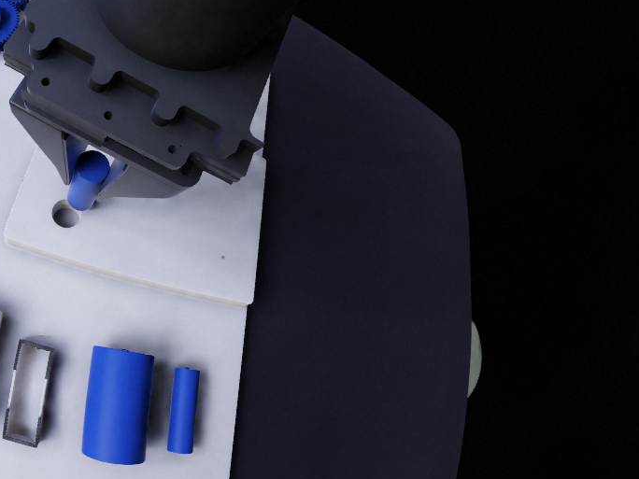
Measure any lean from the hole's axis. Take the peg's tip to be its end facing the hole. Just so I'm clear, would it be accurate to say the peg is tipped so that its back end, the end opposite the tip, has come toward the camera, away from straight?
Yes
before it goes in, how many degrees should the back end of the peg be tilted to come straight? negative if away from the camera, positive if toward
-5°
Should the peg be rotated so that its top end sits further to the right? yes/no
no
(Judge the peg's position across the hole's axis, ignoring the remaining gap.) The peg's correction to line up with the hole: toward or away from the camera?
Toward
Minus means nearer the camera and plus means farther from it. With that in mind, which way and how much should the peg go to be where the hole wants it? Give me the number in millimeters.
-8.9 mm
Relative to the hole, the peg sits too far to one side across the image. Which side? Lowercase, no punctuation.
right
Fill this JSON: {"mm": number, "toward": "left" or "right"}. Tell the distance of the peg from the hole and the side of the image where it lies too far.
{"mm": 7.2, "toward": "right"}
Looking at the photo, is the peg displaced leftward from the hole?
No
